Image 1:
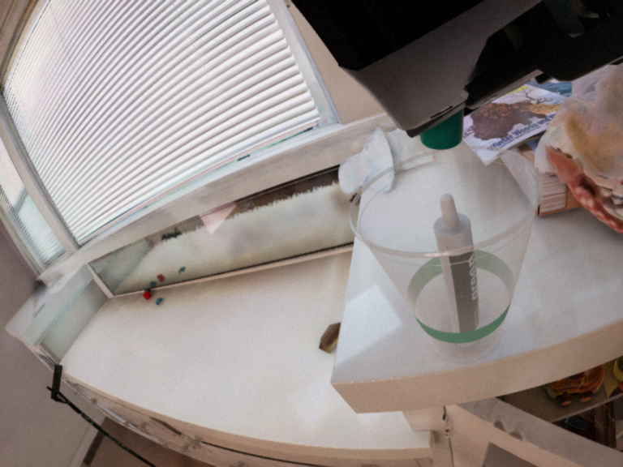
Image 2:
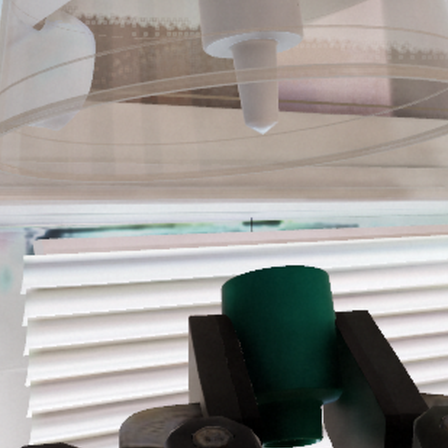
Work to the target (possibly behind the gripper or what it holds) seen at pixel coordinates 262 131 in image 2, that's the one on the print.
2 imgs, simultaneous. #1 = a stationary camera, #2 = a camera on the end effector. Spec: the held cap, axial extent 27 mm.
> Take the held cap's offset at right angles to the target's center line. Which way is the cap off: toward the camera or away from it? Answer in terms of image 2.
Toward the camera, 5.4 mm.

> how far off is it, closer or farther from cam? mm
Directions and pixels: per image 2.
closer, 5.4 mm

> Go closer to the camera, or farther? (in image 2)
Farther.

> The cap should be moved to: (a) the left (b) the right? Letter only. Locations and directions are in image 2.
b

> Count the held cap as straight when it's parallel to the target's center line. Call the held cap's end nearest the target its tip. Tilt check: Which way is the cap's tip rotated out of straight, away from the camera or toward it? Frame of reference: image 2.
The tip is rotated 16° away from the camera.

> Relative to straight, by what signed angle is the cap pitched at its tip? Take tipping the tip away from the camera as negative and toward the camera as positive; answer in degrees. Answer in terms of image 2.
-16°

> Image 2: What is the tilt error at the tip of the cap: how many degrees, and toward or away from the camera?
16° away from the camera
